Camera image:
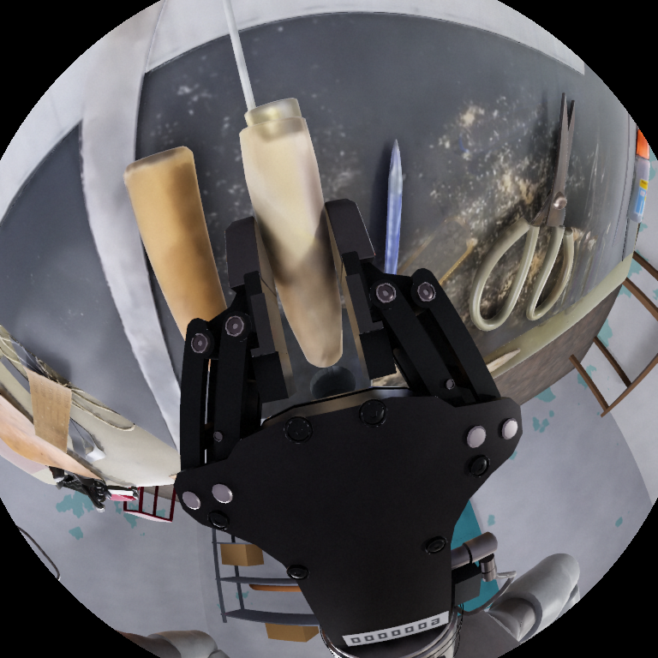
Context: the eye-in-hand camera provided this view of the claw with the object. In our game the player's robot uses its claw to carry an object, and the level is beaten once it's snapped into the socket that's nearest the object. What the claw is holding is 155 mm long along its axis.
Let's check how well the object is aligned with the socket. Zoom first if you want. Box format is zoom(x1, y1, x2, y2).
zoom(190, 200, 430, 440)
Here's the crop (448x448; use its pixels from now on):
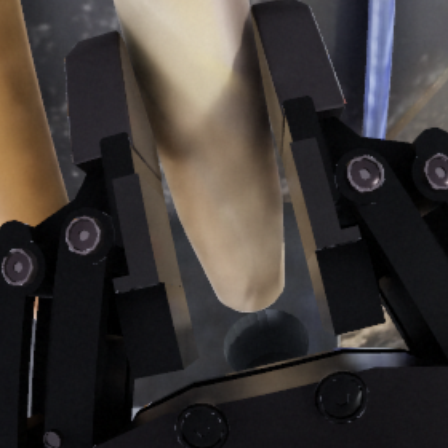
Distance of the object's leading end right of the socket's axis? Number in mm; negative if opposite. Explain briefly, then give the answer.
Leading end at x=252, y=291, socket at x=265, y=343
Gap along the axis ≈ 19.0 mm
Pushed straight in, it lands at x=263, y=336
Its miss has a component of 0.7 px left
Scale that way ≈ 3.85 px/mm
Offset = 0.7 / 3.85 = 0.2 mm
Answer: -0.2
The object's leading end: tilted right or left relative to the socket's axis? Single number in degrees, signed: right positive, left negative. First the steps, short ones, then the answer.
Leading end at x=252, y=291
50 mm back along its center line: x=201, y=96
If it were straight, that would be at x=203, y=97
The difference has a component of 2.1 px left
At about 6.15 px/mm, that's 2.1 / 6.15 = 0.3 mm
Its tail end leans asin(0.3 / 50) = 0° that way
Answer: 0
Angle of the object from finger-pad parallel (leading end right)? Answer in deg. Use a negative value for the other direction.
+1
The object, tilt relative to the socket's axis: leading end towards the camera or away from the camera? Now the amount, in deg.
Towards, 1 deg
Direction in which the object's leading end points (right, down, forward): [0.16, 0.71, 0.69]
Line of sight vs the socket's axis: 34 deg
